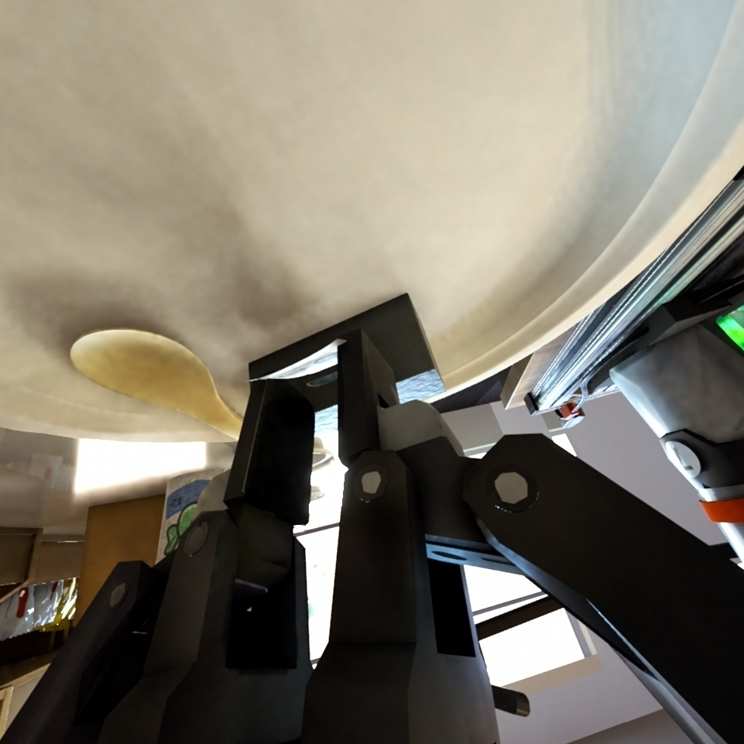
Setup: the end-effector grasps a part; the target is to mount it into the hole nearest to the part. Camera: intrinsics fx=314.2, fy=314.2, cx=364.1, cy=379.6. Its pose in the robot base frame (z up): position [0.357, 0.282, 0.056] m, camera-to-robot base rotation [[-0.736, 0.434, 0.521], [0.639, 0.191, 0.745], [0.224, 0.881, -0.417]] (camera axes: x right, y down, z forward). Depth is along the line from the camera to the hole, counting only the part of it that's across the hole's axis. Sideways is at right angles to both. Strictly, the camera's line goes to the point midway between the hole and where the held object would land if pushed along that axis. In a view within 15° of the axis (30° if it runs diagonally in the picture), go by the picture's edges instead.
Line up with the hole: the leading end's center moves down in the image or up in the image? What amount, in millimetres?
down, 4 mm
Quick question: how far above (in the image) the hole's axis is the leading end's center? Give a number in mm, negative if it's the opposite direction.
4
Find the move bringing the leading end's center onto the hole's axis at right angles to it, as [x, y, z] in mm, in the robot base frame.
[3.9, -1.3, 0.6]
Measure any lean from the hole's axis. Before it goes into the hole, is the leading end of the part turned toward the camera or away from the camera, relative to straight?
away
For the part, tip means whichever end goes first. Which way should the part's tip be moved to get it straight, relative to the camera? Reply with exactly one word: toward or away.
toward
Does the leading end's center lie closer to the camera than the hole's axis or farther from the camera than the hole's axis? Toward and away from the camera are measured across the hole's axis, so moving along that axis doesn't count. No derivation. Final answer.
closer
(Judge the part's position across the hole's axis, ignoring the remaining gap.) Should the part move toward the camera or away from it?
away
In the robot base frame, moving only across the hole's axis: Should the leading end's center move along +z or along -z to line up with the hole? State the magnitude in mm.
+z, 1 mm
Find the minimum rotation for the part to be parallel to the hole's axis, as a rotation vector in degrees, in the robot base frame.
[23, -8, 0]
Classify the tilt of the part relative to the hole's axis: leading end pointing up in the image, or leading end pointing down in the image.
up
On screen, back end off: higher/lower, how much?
Lower, 13°
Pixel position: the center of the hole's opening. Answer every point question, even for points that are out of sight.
(340, 373)
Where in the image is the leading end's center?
(340, 360)
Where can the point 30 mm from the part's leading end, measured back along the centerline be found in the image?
(304, 362)
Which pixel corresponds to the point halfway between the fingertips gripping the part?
(324, 375)
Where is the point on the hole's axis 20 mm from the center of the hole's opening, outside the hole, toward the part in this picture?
(313, 353)
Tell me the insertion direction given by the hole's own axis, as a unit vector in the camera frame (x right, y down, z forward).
[0.37, 0.32, 0.87]
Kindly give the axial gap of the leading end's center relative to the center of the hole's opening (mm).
8 mm
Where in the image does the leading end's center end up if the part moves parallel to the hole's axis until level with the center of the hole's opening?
(349, 368)
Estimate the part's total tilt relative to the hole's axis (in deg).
25°
